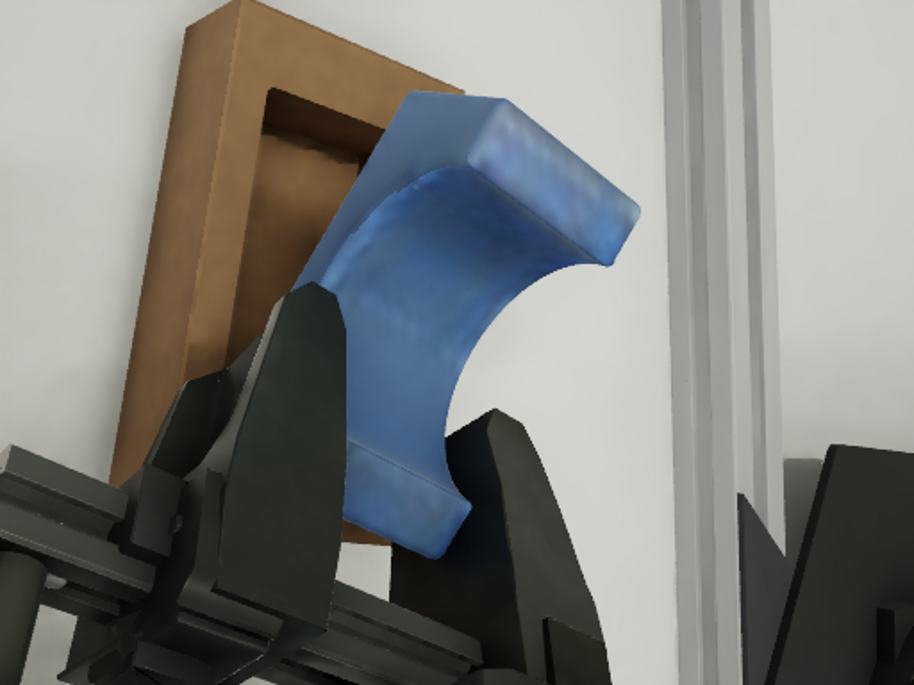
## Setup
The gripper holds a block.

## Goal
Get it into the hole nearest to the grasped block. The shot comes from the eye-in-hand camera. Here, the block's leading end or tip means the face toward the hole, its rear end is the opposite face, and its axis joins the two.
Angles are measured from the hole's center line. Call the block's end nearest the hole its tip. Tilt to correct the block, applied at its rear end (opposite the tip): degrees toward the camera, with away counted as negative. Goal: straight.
-12°
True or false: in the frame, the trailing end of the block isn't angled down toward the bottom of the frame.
False
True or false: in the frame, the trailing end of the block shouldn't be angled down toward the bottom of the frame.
True
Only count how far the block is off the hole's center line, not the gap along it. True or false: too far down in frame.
True
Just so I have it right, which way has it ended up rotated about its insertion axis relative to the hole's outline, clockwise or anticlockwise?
Clockwise
